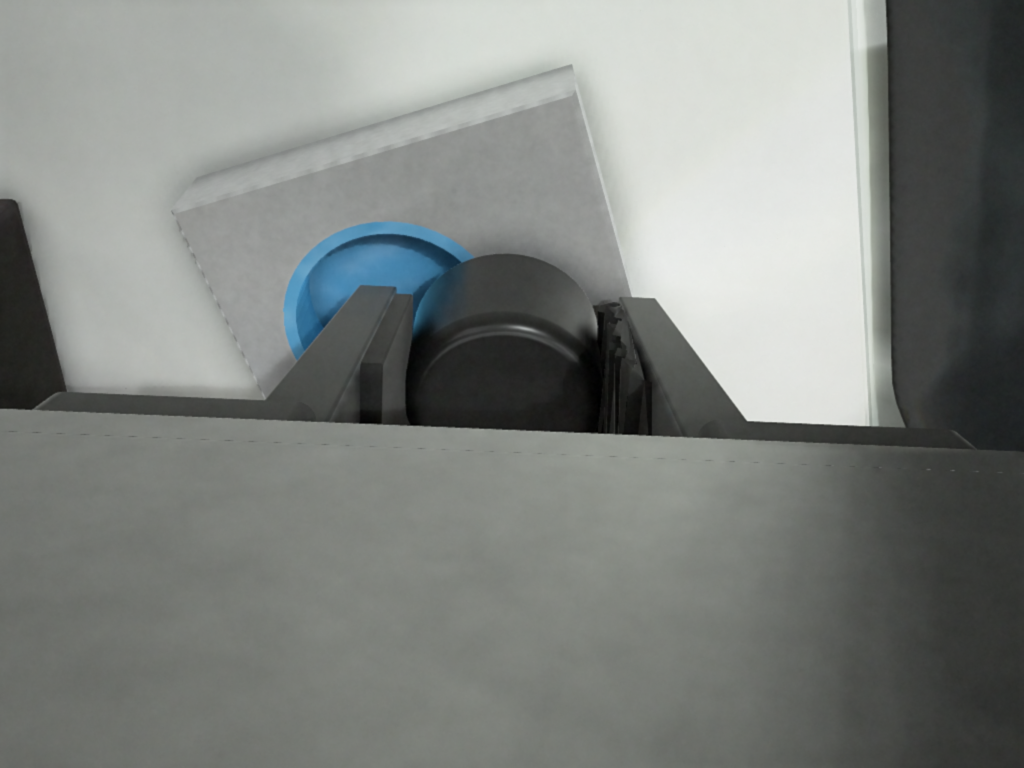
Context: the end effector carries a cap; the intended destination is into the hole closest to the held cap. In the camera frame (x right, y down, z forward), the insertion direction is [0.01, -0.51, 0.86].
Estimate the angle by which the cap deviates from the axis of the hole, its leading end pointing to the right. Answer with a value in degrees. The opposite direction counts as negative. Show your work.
Leading end at (505, 334)
20 mm back along its center line: (503, 396)
If it were straight, that would be at (503, 390)
The difference has a component of 1.0 px to the right
At about 5.9 px/mm, that's 1.0 / 5.9 = 0.2 mm
Its back end leans asin(0.2 / 20) = 1° that way, so its leading end points to the left
=> -1
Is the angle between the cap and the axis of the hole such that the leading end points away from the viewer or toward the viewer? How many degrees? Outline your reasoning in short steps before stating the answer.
If it were straight, the cap would be seen about 28° from end-on
It's seen about 31° from end-on
Its back end leans 31 - 28 = 3° away from the viewer, so its leading end points toward the viewer
=> 3° toward
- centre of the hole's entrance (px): (393, 324)
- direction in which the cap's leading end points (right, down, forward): [0.01, -0.56, 0.83]
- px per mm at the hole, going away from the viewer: 4.7
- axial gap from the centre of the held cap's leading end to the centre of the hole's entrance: 2.9 mm
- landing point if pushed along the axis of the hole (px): (506, 327)
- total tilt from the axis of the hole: 3°
